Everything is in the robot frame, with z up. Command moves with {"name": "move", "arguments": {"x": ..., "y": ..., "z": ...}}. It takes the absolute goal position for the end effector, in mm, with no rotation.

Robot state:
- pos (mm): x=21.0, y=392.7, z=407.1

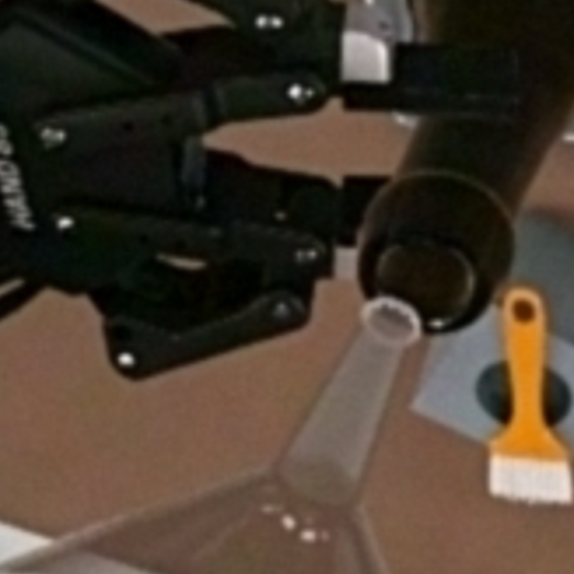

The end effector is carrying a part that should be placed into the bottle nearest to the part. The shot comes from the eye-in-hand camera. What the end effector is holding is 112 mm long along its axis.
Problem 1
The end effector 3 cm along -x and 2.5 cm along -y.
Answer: {"name": "move", "arguments": {"x": -9.0, "y": 367.7, "z": 407.1}}
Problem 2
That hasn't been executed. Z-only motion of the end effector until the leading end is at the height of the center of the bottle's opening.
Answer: {"name": "move", "arguments": {"x": 21.0, "y": 392.7, "z": 399.2}}
